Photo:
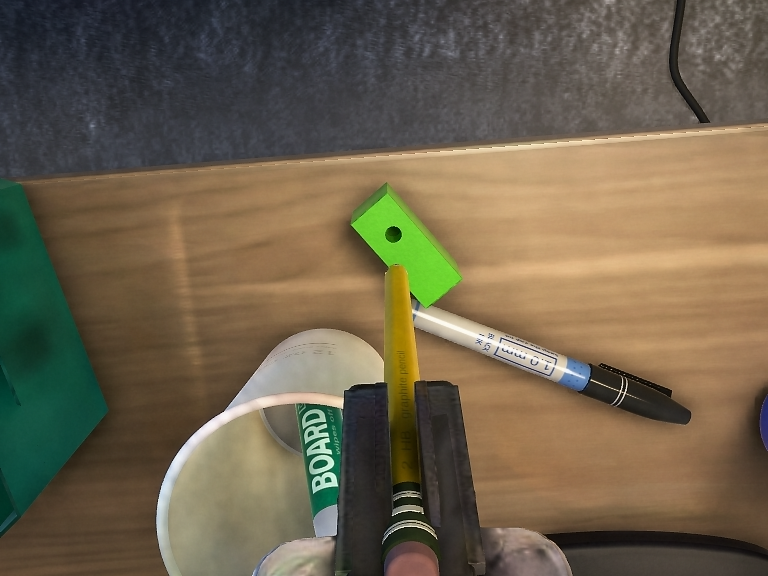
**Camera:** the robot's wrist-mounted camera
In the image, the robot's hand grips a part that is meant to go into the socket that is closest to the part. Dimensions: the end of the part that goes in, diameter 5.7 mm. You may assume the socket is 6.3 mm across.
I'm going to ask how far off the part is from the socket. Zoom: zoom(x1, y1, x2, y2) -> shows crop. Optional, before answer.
zoom(350, 180, 450, 280)
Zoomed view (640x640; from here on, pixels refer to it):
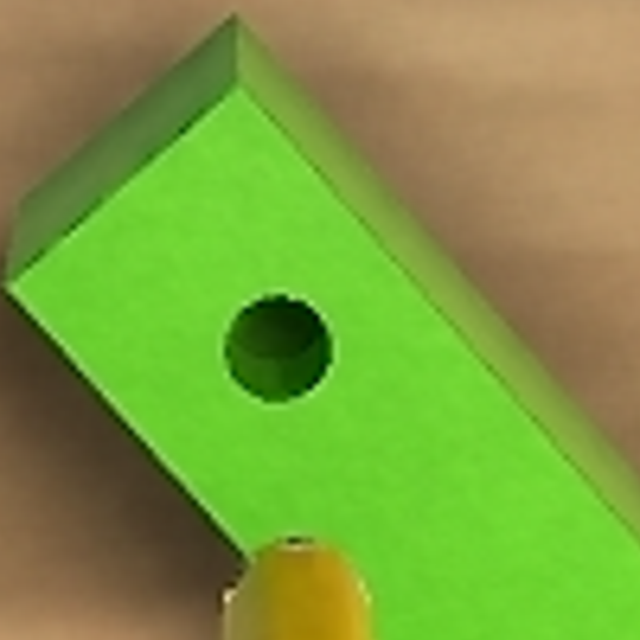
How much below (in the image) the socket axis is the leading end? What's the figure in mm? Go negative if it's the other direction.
5.4
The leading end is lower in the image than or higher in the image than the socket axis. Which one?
lower
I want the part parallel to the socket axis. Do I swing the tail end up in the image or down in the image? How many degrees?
down, 1°
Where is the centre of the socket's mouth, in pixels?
[277, 349]
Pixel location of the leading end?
[293, 541]
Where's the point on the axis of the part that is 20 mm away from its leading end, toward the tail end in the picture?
[297, 627]
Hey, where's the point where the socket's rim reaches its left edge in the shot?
[224, 349]
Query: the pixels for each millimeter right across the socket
17.0
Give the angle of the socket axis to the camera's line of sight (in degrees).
11°
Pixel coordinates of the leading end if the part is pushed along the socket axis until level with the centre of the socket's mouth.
[284, 438]
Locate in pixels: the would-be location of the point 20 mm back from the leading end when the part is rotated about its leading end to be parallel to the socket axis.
[301, 633]
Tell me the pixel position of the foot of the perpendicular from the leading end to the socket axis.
[285, 443]
